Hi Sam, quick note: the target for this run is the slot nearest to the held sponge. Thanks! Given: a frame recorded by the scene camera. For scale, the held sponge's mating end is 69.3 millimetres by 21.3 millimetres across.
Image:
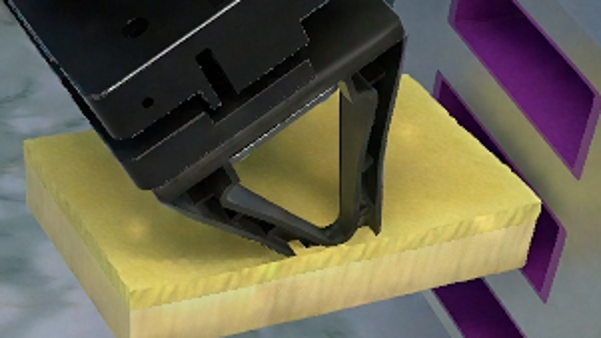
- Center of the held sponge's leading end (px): (466, 166)
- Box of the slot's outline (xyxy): [429, 76, 559, 295]
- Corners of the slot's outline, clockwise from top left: (442, 76), (559, 226), (541, 295), (429, 144)
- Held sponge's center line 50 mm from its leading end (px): (305, 197)
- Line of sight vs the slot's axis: 62 deg
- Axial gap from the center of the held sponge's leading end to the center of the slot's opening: 5.5 mm
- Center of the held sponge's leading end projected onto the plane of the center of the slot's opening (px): (484, 163)

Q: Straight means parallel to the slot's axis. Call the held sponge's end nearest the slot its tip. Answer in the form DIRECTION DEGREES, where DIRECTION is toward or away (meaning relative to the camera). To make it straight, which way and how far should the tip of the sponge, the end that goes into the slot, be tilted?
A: toward 5

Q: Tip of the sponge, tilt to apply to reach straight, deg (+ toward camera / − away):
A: 5°

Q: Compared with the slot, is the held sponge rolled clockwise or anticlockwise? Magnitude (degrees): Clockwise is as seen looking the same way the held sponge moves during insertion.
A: Anticlockwise, 3 deg

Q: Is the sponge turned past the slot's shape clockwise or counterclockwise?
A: counterclockwise

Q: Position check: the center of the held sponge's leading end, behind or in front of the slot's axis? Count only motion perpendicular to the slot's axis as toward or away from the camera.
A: Behind

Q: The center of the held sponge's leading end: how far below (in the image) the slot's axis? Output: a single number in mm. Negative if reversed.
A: -5.3

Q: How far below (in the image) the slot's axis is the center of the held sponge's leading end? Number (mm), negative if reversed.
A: -5.3

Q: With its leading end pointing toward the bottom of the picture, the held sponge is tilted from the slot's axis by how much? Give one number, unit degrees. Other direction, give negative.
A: -3

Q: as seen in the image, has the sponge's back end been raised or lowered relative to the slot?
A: it's been lowered.
